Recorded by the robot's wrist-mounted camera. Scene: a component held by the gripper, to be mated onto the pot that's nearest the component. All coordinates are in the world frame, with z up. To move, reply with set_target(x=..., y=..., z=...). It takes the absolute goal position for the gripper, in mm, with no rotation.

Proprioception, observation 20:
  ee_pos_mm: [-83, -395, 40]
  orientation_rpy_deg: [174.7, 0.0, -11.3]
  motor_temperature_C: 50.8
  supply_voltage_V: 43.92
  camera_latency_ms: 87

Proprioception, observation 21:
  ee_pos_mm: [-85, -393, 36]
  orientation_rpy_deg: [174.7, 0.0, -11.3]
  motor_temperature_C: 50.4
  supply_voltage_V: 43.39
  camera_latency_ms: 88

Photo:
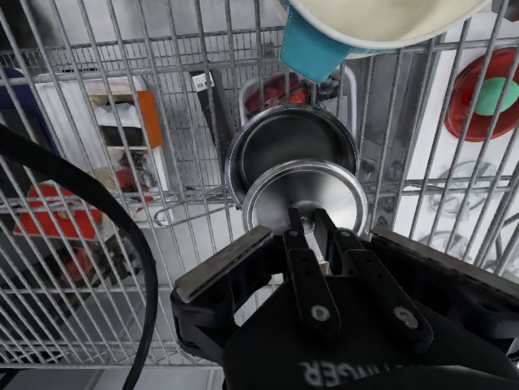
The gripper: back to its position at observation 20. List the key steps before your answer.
Now at [-85, -393, 36]
Move by [2, -2, 4]
x: -85 + 2 = -83
y: -393 - 2 = -395
z: 36 + 4 = 40
Answer: set_target(x=-83, y=-395, z=40)
